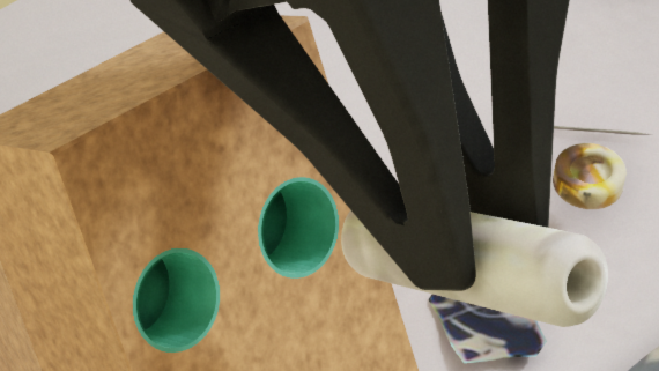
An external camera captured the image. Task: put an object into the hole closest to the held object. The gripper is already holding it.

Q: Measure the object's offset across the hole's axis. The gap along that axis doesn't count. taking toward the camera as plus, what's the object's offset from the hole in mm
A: +4.4 mm
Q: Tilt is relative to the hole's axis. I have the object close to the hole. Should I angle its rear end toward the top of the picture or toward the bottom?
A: Top
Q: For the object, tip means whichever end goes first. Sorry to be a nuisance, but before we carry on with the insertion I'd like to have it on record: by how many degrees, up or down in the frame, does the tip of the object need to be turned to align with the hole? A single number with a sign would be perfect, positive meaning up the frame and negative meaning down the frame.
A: -2°
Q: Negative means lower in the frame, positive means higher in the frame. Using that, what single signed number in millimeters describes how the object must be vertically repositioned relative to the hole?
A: -1.1 mm
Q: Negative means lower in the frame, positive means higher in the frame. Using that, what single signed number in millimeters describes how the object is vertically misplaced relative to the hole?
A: +1.1 mm
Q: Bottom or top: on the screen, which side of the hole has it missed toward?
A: top
